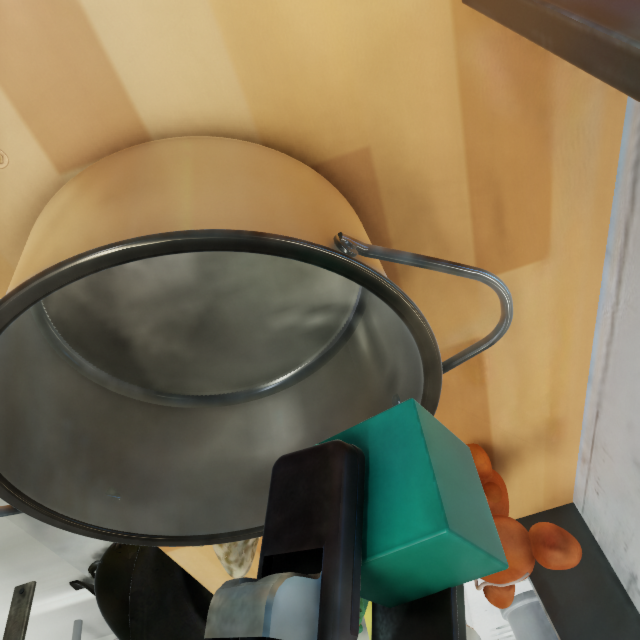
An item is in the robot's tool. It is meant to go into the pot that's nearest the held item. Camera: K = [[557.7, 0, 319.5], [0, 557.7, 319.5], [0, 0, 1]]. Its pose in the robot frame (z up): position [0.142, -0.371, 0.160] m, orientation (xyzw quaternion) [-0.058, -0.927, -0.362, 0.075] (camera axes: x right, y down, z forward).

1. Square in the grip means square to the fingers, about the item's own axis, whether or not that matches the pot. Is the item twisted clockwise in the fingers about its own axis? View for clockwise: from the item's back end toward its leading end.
yes
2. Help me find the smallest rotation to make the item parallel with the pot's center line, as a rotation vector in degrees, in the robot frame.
[4, -4, 0]
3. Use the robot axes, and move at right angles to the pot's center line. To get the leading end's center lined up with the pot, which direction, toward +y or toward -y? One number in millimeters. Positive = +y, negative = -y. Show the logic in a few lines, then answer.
Move to the right ≈ -41.7 mm, along [-1.00, -0.02, 0.00]
Move further from the camera ≈ 12.3 mm, along [-0.02, 1.00, 0.00]
y: -41.7 × -0.02 + 12.3 × 1.0 = 13.1 mm
So: 13.1
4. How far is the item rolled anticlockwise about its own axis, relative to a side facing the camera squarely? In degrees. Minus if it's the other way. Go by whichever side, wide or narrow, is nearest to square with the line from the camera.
25
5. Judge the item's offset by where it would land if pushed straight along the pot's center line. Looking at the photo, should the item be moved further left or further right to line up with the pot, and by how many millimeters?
Further left, 41.7 mm
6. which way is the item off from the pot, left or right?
right
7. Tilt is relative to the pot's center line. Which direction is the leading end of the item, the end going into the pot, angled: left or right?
right
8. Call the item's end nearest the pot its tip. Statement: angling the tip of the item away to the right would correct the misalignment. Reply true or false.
false
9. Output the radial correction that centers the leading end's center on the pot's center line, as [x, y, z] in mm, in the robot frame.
[41.4, 13.3, 0.0]
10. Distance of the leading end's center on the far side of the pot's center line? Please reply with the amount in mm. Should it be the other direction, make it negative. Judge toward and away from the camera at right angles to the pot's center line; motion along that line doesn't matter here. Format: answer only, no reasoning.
-12.3
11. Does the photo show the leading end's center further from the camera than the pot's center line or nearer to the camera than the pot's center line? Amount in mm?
12.3 mm nearer
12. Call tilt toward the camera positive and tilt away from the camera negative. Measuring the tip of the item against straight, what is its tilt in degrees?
+4°
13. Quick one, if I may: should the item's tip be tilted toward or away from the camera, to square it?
Away
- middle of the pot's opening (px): (217, 432)
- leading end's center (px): (387, 448)
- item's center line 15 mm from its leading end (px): (400, 508)
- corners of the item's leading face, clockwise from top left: (300, 450), (412, 395), (469, 446), (367, 490)
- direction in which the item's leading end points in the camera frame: [-0.11, -0.72, 0.69]
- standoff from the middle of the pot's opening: 23.8 mm
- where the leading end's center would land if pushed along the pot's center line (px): (363, 374)
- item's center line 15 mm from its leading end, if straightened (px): (406, 505)
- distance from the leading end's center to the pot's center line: 43.5 mm
